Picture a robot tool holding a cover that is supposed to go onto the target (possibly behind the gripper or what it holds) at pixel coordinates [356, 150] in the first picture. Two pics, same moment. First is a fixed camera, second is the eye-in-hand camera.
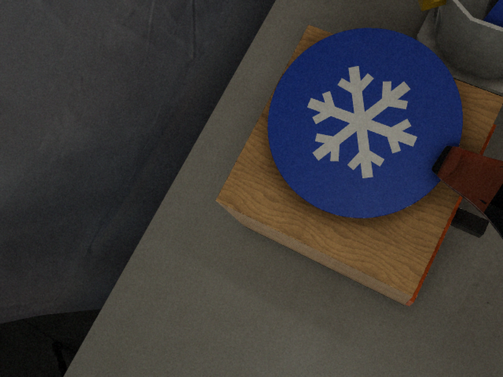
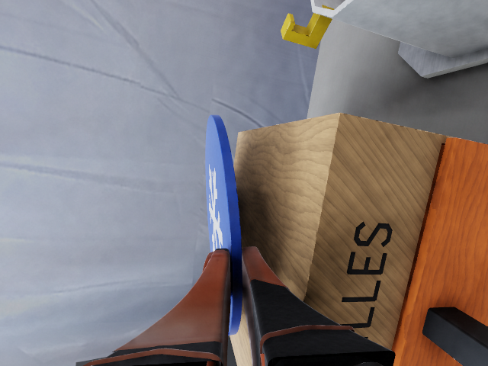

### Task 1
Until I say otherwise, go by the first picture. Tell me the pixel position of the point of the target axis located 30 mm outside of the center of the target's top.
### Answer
[355, 138]
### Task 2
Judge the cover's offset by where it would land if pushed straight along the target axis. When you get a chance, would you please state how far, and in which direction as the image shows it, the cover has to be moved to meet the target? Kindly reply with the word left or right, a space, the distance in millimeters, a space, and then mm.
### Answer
left 5.0 mm
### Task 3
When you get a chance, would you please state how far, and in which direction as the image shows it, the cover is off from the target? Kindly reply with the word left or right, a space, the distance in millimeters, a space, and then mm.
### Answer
right 5.0 mm
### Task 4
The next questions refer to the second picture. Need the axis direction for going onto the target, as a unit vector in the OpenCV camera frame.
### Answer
[0.96, 0.11, 0.26]
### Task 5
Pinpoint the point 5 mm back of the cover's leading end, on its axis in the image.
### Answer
[214, 219]
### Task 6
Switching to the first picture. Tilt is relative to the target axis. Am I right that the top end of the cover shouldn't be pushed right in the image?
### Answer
No
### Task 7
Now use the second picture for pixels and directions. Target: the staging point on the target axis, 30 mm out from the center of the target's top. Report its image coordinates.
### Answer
[208, 239]
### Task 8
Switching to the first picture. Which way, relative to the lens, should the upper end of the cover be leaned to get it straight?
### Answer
Away from the lens
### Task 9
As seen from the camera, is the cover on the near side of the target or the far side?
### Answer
far
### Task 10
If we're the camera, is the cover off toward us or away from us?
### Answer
away from us
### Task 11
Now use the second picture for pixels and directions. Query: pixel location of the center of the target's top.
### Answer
[247, 241]
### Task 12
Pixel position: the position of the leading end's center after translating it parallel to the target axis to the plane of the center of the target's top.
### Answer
[249, 220]
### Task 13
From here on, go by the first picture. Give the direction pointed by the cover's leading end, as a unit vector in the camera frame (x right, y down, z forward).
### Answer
[0.29, 0.09, 0.95]
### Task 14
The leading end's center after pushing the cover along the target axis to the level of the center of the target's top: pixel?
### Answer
[361, 132]
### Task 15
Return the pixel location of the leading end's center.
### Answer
[361, 122]
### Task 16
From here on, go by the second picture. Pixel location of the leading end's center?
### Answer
[220, 218]
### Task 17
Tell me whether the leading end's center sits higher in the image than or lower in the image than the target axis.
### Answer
Higher
